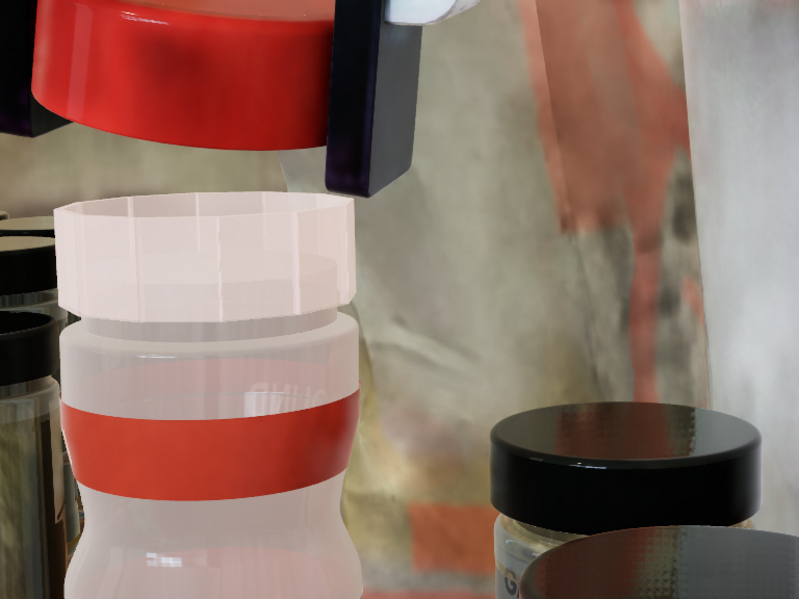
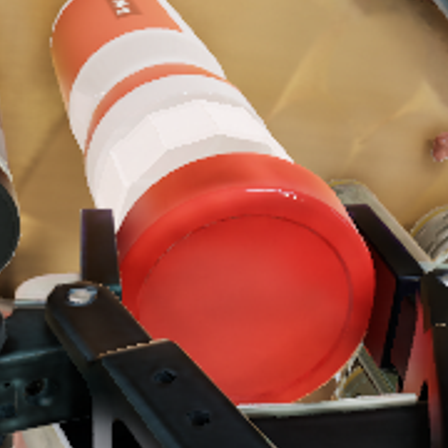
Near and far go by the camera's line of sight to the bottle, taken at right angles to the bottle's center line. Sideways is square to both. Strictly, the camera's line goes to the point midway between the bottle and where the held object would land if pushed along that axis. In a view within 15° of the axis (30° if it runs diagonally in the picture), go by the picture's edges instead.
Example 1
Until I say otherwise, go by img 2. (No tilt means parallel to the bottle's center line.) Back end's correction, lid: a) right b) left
a
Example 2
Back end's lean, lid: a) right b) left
b
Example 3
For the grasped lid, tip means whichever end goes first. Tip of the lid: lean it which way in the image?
Left
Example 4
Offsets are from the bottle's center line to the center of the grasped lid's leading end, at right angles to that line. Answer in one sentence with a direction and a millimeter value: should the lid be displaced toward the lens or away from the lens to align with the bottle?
It should be displaced 2 mm toward the lens.
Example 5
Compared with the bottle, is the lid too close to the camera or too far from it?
Too far
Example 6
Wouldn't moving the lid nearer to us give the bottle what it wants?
Yes
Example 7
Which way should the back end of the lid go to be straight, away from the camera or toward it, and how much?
Away from the camera, 13 degrees.
